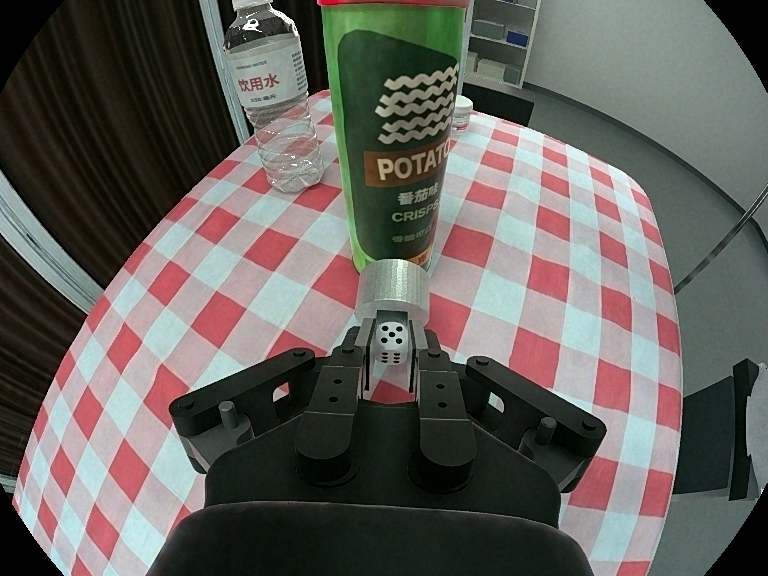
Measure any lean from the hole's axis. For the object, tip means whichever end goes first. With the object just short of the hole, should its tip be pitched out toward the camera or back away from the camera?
Out toward the camera

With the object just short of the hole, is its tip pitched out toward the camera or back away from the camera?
Back away from the camera

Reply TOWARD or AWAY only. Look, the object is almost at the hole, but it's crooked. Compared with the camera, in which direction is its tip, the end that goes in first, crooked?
AWAY
